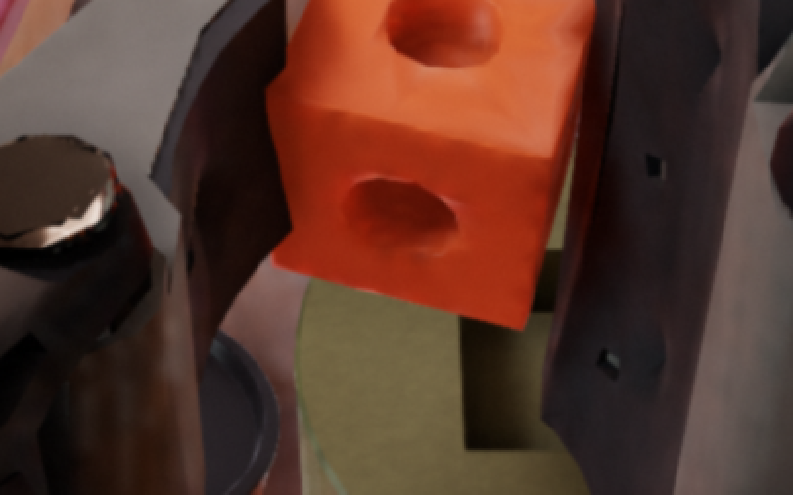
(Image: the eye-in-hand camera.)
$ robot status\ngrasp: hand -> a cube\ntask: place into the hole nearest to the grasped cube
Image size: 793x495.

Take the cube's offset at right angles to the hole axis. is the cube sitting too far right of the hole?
no
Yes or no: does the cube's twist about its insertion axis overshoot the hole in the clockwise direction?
Yes
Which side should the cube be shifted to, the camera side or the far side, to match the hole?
The far side, 12.0 mm.
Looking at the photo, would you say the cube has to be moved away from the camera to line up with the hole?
Yes
